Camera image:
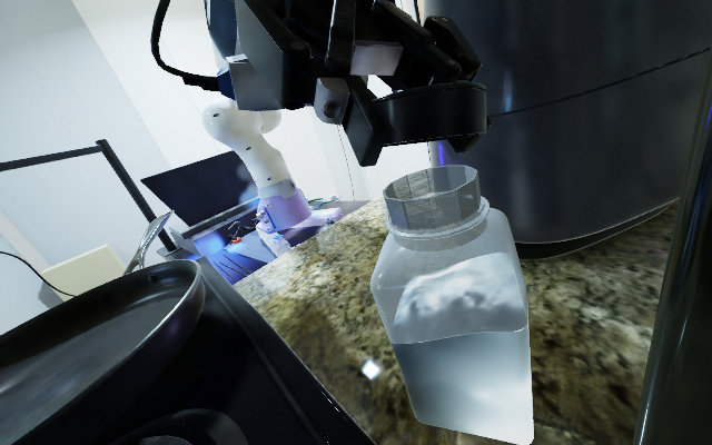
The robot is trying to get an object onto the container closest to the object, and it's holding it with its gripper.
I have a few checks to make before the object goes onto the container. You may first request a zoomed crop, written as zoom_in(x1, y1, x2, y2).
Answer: zoom_in(340, 60, 520, 240)
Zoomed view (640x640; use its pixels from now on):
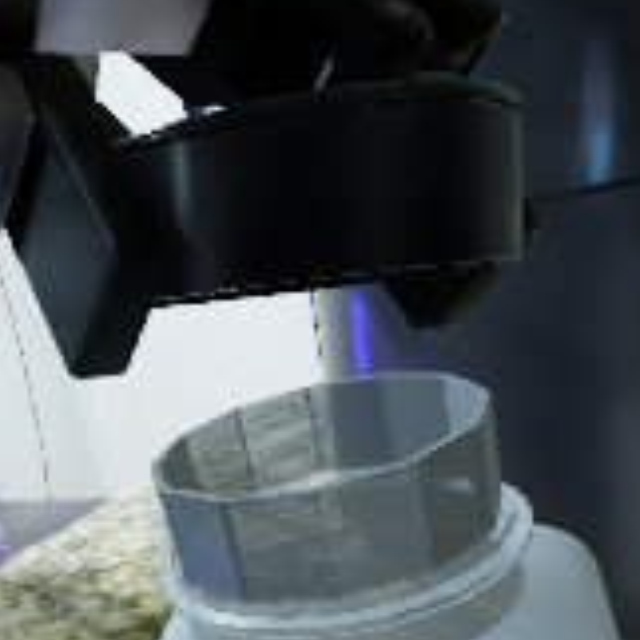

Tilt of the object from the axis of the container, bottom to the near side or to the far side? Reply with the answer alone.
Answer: Near side

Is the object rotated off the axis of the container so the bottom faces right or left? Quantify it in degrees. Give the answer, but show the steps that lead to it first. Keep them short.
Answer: Bottom at (295, 288)
10 mm back along its center line: (292, 212)
If it were straight, that would be at (281, 214)
The difference has a component of 11.7 px right
At about 7.88 px/mm, that's 11.7 / 7.88 = 1.5 mm
Its rear end leans asin(1.5 / 10) = 9° that way, so its bottom points left
Answer: 9° left

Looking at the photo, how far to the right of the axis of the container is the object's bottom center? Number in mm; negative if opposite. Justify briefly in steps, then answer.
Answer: Bottom at (295, 288), container at (309, 430)
Gap along the axis ≈ 21.1 mm
Pushed straight on, it lands at (324, 431)
Its miss has a component of 14.3 px right
Scale that way ≈ 7.09 px/mm
Offset = 14.3 / 7.09 = 2.0 mm
Answer: 2.0

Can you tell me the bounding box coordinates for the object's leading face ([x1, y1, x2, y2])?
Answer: [97, 259, 522, 312]

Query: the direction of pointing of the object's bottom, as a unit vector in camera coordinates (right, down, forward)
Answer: [0.11, 0.96, 0.25]
